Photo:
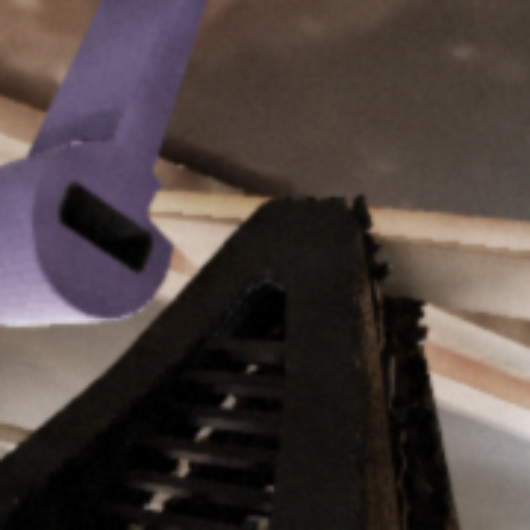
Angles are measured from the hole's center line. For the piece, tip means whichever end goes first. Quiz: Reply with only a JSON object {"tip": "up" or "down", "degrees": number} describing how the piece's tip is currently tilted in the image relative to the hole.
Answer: {"tip": "up", "degrees": 11.9}
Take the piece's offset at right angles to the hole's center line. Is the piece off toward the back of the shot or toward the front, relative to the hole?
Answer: Toward the front
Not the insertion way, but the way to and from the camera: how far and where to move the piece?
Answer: 2 mm farther from the camera
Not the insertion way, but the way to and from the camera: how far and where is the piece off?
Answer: 2 mm too close to the camera
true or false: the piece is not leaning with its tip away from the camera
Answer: true
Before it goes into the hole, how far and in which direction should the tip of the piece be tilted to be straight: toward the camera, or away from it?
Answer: 5.8° away from the camera
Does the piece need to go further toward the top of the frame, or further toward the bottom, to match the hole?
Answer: Further toward the top
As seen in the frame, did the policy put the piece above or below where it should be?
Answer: Below
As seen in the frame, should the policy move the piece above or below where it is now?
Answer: Above
